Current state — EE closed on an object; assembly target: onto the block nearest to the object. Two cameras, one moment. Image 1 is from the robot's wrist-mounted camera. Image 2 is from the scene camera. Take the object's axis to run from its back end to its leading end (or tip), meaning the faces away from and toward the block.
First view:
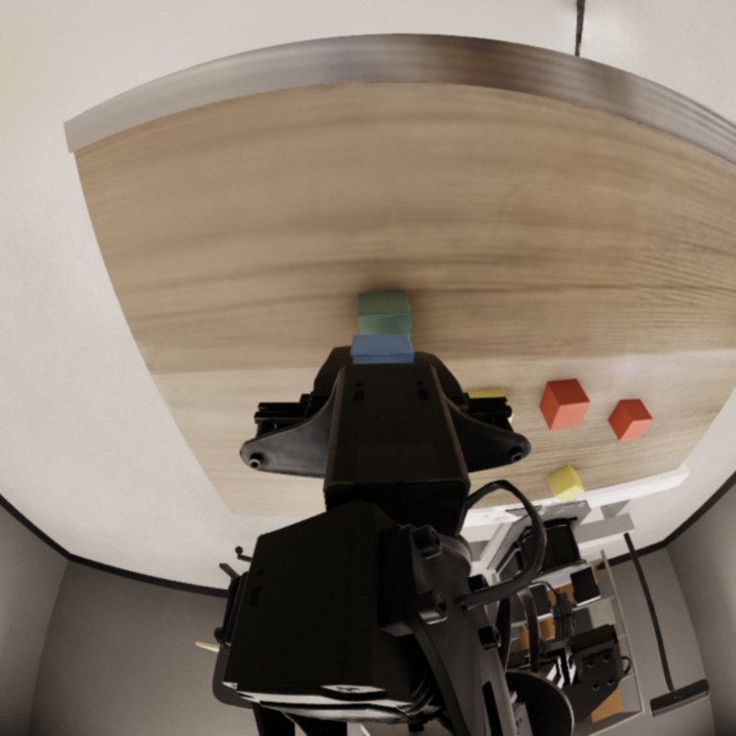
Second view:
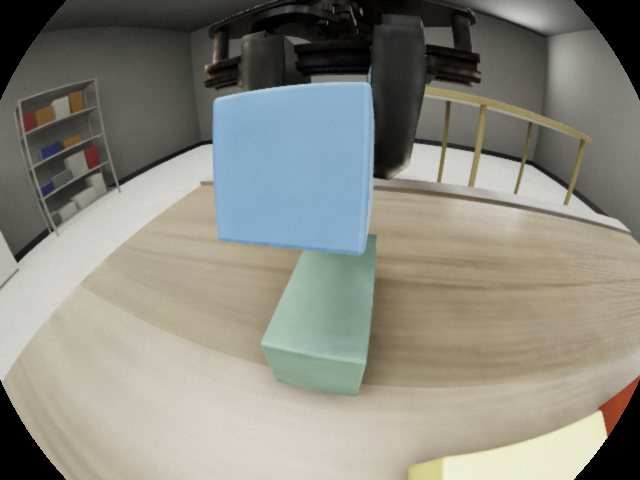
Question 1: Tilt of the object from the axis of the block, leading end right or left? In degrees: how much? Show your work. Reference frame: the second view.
Leading end at (321, 214)
20 mm back along its center line: (322, 145)
If it were straight, that would be at (319, 146)
The difference has a component of 3.3 px right
At about 3.73 px/mm, that's 3.3 / 3.73 = 0.9 mm
Its back end leans asin(0.9 / 20) = 3° that way, so its leading end points left
=> 3° left
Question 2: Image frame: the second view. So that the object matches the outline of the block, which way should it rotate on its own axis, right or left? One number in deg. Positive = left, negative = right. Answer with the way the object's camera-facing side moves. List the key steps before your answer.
Across its leading end, its midline runs from (276, 211) to (370, 218)
Matched to the block, that would run from (276, 212) to (370, 218)
So it's rolled about 1° left
=> -1
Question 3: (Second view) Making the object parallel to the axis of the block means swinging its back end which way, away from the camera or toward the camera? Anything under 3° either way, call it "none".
toward
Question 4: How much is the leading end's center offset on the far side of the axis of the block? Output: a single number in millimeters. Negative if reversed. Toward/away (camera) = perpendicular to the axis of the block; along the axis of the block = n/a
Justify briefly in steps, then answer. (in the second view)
The second view: leading end at (321, 214), block at (332, 277)
The first view: leading end at (381, 388), block at (384, 360)
Let g be the gap along the axis, d the offset away from the second view's camera, and s the offset to the right in the second view
s ≈ -3.0 mm
In the second view it looks 18.0 mm out along the axis: 0.73 g + 0.68 d + 0.02 s = 18.0
In the first view it looks 14.5 mm out along the axis: 0.63 g - 0.77 d - 0.11 s = 14.5
Solving: g = 23.8 mm, d = 1.0 mm
=> +1.0
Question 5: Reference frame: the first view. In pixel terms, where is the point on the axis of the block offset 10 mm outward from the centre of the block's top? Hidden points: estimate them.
(385, 371)
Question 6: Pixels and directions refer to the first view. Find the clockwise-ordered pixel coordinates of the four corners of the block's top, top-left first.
(356, 316), (411, 314), (407, 397), (361, 399)
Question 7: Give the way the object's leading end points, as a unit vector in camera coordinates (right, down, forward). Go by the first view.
[0.01, -0.40, 0.92]
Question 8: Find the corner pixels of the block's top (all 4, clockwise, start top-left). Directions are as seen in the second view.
(312, 227), (377, 233), (367, 364), (257, 344)
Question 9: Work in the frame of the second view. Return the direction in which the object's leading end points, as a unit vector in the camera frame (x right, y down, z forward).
[-0.02, 0.95, 0.31]
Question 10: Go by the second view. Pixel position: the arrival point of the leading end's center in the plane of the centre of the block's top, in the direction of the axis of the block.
(323, 275)
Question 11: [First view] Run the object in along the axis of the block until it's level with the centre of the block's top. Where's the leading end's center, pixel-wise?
(379, 360)
